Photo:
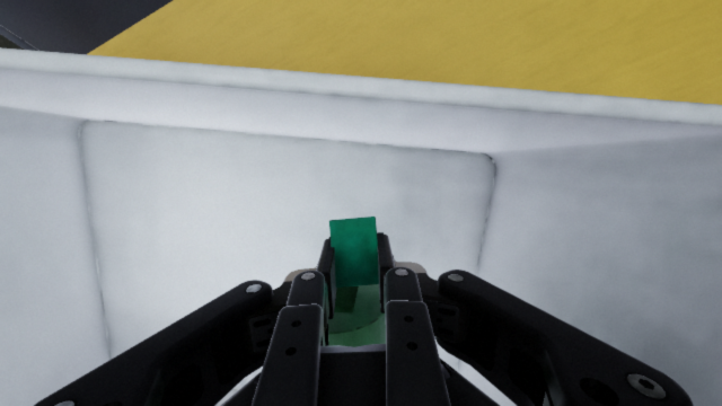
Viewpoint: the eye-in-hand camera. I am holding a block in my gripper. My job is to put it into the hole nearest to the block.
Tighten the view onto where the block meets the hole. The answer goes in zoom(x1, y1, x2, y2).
zoom(240, 150, 450, 360)
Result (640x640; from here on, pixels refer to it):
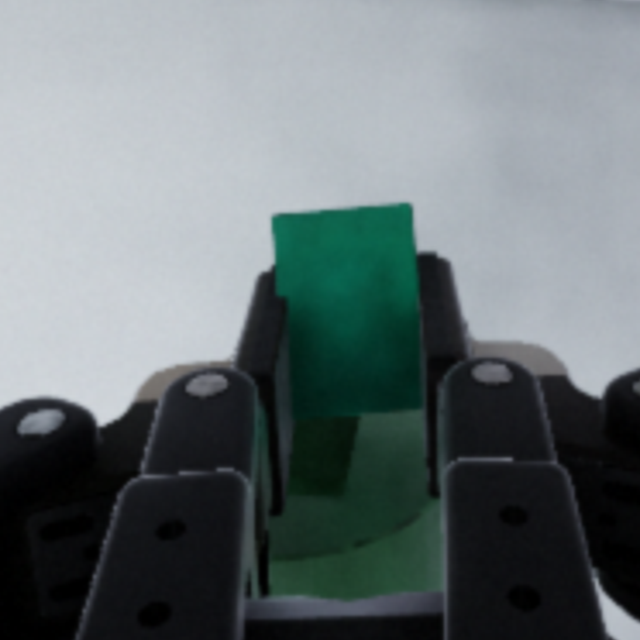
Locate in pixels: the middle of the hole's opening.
(285, 438)
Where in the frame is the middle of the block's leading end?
(360, 394)
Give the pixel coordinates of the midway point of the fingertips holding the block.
(355, 319)
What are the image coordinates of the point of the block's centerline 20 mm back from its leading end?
(351, 280)
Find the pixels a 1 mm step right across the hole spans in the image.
5.5
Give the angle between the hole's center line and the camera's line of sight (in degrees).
59
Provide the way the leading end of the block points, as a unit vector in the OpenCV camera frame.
[0.09, 0.99, -0.07]
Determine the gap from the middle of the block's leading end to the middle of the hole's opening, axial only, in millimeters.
11.2
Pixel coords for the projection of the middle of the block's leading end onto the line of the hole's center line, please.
(284, 382)
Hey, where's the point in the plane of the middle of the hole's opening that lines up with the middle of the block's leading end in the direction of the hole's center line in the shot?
(361, 452)
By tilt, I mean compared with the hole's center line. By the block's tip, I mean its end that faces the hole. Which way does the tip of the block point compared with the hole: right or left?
Right
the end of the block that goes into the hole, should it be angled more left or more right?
left
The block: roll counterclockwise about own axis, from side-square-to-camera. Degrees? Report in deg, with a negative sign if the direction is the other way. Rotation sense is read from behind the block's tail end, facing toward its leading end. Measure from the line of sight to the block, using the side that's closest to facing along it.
-2
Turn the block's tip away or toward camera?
away
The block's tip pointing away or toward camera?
toward
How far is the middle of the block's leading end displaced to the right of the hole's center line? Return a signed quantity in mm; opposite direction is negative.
13.6
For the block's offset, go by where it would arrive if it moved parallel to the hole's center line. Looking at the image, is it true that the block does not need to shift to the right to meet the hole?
Yes
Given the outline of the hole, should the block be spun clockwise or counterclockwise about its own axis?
clockwise
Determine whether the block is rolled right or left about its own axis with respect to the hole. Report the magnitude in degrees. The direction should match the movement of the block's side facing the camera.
6° right
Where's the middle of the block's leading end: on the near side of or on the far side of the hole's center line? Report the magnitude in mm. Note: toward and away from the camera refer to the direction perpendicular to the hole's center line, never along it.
5.3 mm to the near side
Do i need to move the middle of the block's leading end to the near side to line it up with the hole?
no
